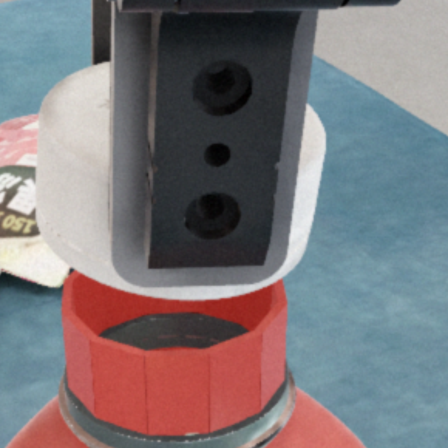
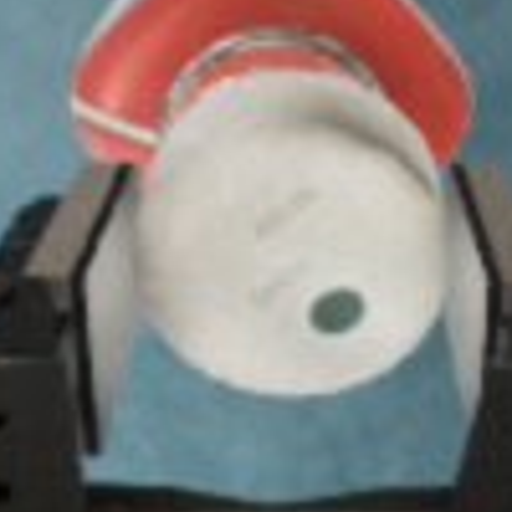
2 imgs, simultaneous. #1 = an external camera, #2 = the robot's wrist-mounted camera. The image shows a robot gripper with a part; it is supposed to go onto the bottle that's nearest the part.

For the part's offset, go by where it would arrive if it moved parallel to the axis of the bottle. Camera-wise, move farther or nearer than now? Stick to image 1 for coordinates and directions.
Nearer

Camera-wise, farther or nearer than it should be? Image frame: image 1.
Farther

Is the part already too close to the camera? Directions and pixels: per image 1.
No

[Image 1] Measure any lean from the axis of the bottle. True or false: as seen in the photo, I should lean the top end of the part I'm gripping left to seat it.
True

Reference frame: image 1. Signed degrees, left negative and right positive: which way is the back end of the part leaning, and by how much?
+7°

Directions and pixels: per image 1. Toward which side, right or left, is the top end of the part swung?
right

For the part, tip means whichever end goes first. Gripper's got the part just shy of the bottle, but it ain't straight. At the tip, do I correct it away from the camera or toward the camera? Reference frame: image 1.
Toward
